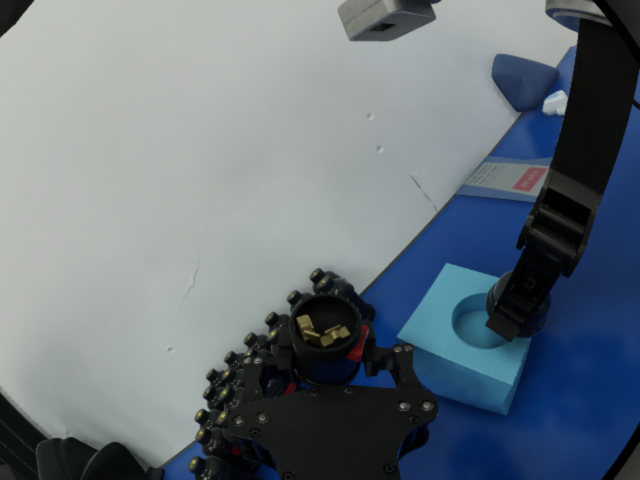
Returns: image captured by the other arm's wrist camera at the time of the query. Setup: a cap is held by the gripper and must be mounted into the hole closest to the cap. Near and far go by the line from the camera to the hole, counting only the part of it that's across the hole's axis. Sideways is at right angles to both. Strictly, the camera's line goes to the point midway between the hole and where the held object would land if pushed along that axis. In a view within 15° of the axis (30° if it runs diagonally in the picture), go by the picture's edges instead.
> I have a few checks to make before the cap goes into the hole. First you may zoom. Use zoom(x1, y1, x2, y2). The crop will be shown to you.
zoom(400, 210, 620, 430)
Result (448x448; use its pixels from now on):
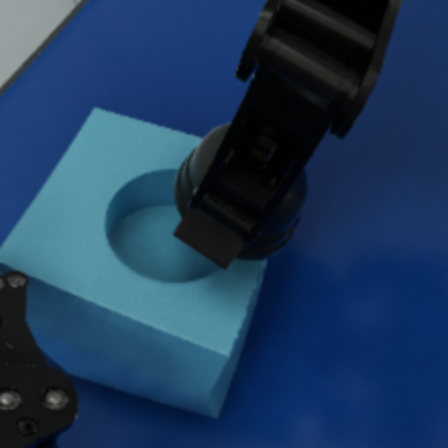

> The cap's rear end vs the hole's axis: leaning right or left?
Right

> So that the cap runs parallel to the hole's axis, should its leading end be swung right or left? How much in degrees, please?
14° right

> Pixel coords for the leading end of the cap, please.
(233, 205)

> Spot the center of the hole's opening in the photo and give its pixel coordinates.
(173, 222)

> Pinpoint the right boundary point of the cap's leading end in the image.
(291, 228)

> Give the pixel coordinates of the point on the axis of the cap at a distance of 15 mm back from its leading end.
(254, 170)

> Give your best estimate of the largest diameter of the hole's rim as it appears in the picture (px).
137

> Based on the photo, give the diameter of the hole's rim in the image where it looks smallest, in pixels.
114

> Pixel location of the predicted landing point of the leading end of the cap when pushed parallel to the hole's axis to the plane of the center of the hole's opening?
(230, 216)
